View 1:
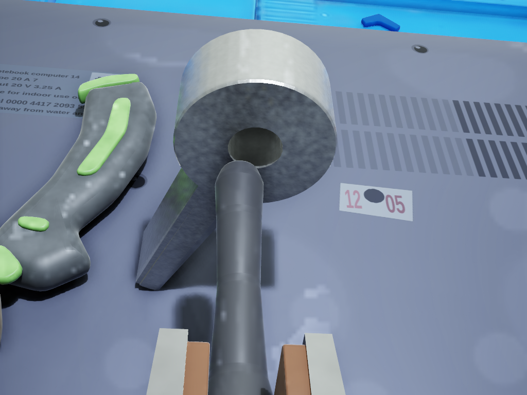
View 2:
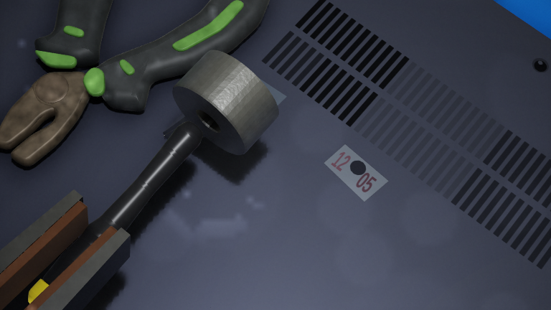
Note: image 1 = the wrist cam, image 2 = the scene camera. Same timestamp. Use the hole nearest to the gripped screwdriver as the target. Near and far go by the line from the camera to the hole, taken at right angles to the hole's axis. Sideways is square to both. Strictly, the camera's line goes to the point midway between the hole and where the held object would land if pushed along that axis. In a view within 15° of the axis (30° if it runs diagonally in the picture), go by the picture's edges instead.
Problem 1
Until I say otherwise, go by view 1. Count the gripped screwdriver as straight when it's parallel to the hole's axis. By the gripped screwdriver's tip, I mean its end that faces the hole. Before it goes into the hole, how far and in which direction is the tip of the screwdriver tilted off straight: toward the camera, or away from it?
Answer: 6° toward the camera

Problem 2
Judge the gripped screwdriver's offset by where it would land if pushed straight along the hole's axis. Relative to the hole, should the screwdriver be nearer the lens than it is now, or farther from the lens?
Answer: Nearer

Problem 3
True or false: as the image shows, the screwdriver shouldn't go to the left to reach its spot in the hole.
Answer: True

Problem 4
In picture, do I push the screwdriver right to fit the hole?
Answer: Yes

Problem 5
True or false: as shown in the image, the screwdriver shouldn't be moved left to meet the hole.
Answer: True
